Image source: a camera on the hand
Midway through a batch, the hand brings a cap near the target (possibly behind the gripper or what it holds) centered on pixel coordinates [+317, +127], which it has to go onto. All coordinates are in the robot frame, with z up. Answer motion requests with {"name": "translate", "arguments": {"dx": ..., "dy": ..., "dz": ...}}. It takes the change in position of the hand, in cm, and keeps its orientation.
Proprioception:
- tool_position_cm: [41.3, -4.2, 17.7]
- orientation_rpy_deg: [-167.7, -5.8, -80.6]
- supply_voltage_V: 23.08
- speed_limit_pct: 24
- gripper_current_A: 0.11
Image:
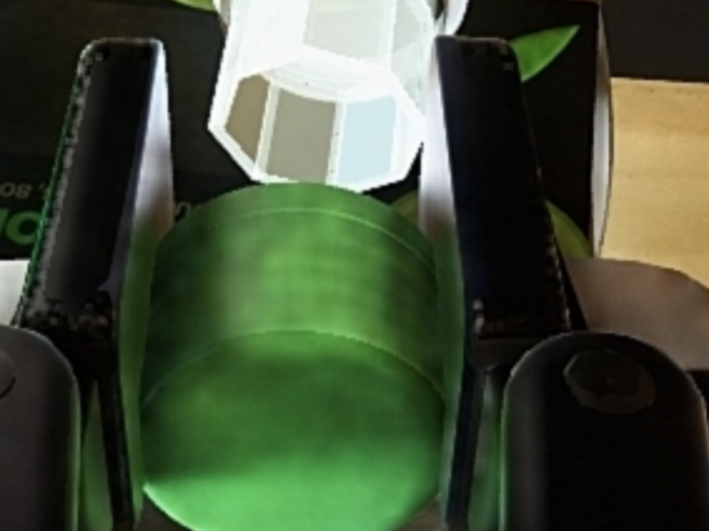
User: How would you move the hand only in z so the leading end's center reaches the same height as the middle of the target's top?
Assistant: {"name": "translate", "arguments": {"dx": 0.0, "dy": 0.0, "dz": -2.0}}
